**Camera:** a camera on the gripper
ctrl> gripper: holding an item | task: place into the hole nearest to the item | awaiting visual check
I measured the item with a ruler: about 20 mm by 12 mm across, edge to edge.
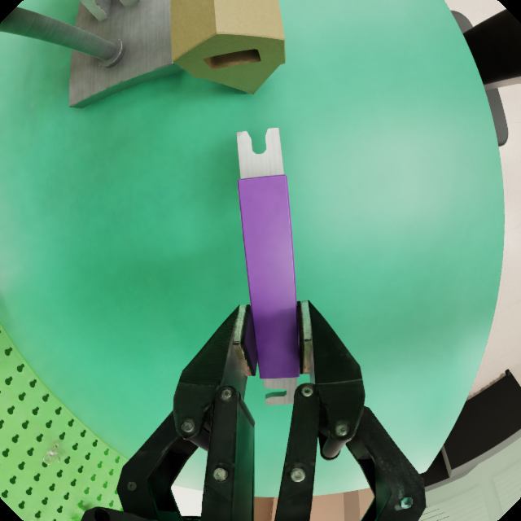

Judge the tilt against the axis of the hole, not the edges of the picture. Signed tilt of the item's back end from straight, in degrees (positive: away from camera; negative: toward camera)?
-11°
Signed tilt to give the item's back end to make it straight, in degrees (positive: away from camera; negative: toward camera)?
+11°
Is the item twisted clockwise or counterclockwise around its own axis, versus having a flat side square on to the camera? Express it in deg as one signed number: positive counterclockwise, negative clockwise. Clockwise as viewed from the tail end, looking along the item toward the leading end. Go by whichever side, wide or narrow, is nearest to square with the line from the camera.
3
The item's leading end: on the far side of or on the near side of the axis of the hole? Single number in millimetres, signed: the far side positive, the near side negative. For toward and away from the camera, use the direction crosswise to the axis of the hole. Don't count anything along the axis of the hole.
4.7
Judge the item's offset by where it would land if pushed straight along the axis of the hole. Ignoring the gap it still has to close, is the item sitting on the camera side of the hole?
No
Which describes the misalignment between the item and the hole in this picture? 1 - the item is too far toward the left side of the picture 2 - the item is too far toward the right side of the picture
2
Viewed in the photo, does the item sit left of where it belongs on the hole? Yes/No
No
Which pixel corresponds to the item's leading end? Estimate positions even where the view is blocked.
[257, 130]
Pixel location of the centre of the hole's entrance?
[233, 59]
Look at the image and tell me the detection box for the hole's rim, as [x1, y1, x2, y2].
[202, 48, 261, 69]
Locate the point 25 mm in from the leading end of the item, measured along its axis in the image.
[263, 187]
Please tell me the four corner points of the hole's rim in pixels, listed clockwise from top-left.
[202, 59], [257, 48], [261, 61], [212, 69]
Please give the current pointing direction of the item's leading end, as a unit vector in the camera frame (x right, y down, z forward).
[-0.10, -0.97, -0.20]
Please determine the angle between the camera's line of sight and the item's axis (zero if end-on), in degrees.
71
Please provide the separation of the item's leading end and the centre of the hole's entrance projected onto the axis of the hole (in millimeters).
33.1
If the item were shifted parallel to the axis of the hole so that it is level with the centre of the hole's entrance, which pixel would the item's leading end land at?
[250, 61]
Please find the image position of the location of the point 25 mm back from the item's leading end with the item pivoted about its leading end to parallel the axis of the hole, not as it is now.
[263, 187]
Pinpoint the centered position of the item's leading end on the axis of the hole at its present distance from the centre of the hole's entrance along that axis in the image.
[240, 131]
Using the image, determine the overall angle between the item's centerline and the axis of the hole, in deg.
11
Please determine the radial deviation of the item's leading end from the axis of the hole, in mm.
8.4
